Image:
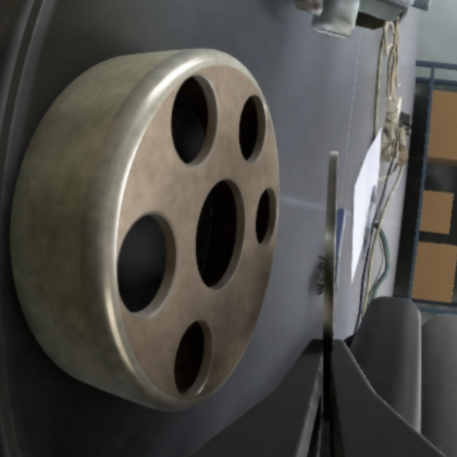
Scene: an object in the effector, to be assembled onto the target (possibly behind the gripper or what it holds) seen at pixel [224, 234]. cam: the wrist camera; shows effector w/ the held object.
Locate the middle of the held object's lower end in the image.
[327, 287]
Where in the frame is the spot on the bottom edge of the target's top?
[205, 404]
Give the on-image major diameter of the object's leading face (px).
272
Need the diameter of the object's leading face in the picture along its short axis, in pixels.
7
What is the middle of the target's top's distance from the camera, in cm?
12.1 cm
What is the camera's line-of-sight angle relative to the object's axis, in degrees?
89
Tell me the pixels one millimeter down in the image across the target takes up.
3.5
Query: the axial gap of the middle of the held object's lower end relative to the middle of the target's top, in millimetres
26
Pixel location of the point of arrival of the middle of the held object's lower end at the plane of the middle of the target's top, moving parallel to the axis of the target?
[255, 276]
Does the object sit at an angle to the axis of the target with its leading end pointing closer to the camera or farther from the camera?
closer
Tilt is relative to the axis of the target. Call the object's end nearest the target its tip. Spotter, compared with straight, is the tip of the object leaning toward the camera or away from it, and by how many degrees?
Toward the camera, 10°
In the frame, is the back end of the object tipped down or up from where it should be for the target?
up
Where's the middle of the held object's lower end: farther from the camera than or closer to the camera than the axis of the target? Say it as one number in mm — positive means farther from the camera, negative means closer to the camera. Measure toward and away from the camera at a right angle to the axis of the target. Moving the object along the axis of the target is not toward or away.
+31
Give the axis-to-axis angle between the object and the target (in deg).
11
